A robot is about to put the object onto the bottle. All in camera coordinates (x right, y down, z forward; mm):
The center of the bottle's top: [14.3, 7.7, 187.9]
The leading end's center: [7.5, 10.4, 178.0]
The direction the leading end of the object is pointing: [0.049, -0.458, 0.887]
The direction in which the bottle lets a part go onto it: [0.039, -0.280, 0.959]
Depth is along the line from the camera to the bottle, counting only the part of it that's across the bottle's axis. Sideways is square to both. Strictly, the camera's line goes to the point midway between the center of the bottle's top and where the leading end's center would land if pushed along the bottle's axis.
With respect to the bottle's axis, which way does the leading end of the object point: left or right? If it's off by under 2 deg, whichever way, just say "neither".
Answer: neither

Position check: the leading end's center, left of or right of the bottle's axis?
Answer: Left

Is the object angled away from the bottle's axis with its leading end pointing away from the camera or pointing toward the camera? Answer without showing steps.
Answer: Toward
